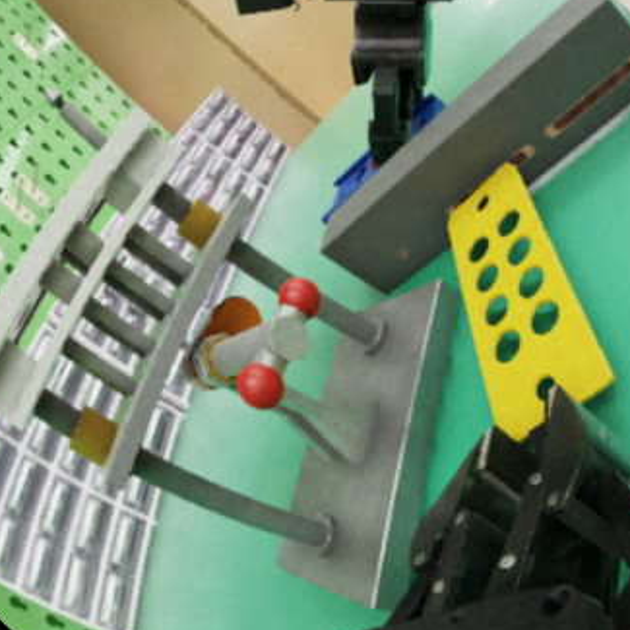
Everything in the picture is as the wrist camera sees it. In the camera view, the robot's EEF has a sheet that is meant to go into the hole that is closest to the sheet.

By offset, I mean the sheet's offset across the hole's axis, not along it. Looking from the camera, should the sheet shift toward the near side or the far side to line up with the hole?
Far side
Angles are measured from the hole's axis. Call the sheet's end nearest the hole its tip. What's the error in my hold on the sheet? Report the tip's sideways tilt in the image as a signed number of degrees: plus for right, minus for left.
-7°
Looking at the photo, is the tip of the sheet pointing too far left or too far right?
It's pointing too far left.
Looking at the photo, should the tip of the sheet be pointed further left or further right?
It should be pointed further right.
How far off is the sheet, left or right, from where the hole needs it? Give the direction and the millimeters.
6.5 mm left
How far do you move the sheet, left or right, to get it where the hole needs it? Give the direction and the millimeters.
6.5 mm right
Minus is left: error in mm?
-6.5 mm
